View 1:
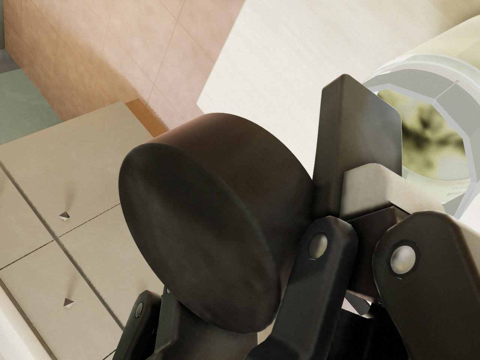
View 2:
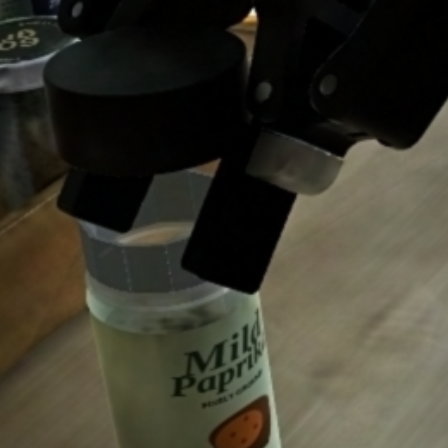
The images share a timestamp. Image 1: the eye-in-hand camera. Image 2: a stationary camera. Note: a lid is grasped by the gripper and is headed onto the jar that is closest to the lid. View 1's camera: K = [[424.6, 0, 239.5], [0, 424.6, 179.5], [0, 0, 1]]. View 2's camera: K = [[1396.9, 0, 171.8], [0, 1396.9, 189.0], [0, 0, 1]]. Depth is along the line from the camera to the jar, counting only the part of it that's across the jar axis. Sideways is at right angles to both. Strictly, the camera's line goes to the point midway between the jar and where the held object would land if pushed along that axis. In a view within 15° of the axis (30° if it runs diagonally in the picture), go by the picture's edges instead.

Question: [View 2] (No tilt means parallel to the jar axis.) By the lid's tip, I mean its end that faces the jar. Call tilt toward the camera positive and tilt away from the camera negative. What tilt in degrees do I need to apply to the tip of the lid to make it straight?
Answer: -2.0°

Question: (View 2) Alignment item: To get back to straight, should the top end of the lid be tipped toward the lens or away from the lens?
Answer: The top end should be tipped 2.0° toward the lens.

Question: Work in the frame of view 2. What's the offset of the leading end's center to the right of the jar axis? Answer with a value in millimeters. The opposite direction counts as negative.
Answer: 2.4

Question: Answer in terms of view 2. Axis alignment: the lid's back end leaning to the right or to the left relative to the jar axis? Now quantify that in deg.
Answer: Right, 1.0°

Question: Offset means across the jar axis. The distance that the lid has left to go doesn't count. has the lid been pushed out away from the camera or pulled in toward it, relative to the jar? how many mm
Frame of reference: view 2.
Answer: pulled in toward the camera, 22.7 mm

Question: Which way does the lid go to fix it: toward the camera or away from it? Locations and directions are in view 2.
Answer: Away from the camera, 22.7 mm.
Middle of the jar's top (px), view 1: (386, 165)
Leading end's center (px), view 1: (243, 203)
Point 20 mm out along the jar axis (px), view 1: (348, 199)
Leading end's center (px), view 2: (155, 134)
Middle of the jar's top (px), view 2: (157, 205)
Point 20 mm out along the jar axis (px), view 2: (146, 138)
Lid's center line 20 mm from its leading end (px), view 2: (144, 56)
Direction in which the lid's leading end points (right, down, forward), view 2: [0.13, 0.90, 0.43]
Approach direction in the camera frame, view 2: [0.14, 0.88, 0.46]
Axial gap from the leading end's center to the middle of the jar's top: 31.4 mm
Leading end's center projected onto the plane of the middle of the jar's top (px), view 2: (173, 246)
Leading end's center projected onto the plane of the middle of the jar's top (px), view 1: (313, 156)
